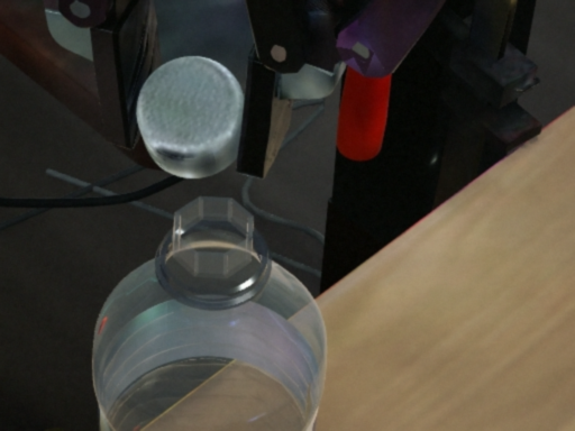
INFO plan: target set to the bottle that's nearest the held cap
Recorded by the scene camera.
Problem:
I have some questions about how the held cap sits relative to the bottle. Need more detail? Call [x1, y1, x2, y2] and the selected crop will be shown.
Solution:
[0, 30, 330, 360]
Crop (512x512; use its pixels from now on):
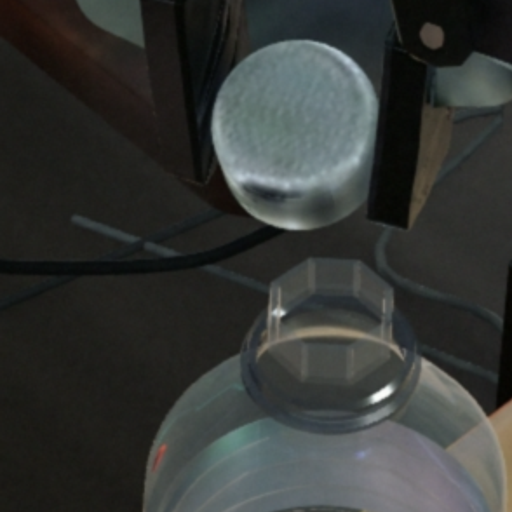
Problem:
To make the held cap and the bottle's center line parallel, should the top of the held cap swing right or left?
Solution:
Right
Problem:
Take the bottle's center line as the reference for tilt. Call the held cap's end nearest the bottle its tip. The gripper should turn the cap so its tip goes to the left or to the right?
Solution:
So the tip goes to the left.
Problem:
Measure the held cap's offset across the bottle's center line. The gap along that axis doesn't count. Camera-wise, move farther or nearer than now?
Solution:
Nearer
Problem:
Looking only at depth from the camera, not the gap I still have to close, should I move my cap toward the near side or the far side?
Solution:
Toward the near side.
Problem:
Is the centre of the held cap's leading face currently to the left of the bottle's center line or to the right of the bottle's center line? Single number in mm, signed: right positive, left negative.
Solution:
-4
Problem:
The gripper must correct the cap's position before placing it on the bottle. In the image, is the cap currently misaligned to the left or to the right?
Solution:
To the left
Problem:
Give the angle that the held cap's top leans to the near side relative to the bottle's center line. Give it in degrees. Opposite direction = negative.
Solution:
21.7
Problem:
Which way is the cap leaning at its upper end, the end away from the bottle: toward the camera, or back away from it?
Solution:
Toward the camera
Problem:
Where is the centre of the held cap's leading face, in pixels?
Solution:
x=303, y=149
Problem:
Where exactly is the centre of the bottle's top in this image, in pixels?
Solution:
x=330, y=304
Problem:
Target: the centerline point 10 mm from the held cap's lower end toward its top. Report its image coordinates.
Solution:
x=294, y=123
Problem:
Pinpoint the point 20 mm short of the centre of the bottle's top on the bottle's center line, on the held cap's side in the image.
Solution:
x=331, y=219
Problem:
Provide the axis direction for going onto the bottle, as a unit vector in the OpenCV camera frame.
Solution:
[-0.04, 0.66, 0.75]
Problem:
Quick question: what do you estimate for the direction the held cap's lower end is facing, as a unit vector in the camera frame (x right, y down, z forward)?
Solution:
[0.08, 0.34, 0.94]
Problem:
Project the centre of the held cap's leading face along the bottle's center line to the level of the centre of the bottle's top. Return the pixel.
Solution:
x=303, y=285
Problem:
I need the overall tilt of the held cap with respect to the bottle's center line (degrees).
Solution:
22.9 deg
